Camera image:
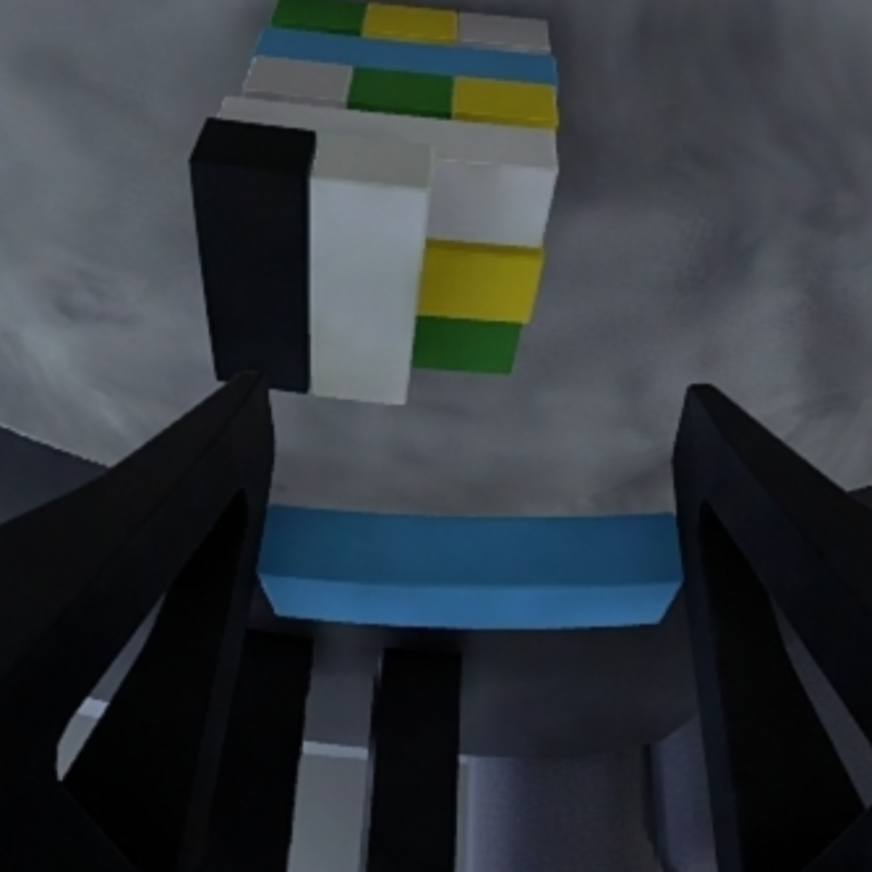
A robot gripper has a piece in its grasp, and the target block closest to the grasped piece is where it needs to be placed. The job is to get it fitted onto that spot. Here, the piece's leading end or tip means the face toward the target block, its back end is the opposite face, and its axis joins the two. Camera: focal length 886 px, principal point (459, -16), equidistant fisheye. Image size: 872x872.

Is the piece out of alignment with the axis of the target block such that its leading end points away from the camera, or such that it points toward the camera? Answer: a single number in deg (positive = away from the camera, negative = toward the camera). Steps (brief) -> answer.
If it were straight, the piece would be seen about 64° from end-on
It's seen about 65° from end-on
Its back end leans 65 - 64 = 1° away from the camera, so its leading end points toward the camera
=> -1

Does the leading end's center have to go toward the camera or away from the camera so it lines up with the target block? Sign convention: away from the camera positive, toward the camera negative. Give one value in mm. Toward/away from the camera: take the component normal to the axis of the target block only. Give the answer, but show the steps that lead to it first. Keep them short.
Leading end at (470, 540), target block at (477, 289)
Gap along the axis ≈ 44.6 mm
Pushed straight on, it lands at (474, 297)
Its miss has a component of 8.0 px away from the camera
Scale that way ≈ 4.01 px/mm
Offset = 8.0 / 4.01 = 2.0 mm
=> -2.0

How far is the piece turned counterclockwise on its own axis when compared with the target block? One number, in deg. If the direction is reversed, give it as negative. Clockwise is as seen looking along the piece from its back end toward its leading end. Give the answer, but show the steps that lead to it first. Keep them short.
Across its leading end, its midline runs from (276, 528) to (663, 536)
Matched to the target block, that would run from (275, 522) to (660, 542)
So it's rolled about 4° counterclockwise
=> +4

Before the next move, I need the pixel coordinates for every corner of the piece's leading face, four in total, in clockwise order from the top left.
(267, 501), (675, 510), (653, 559), (285, 552)

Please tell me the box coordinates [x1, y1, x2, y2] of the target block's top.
[413, 249, 545, 325]

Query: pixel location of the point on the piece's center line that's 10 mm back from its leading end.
(469, 608)

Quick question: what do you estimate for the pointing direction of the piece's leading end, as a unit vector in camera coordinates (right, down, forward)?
[0.02, -0.49, 0.87]

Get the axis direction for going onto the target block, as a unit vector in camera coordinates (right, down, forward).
[0.02, -0.47, 0.88]

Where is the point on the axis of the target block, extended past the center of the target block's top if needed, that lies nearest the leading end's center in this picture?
(473, 534)

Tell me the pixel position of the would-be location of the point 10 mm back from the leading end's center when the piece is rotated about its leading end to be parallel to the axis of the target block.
(469, 607)
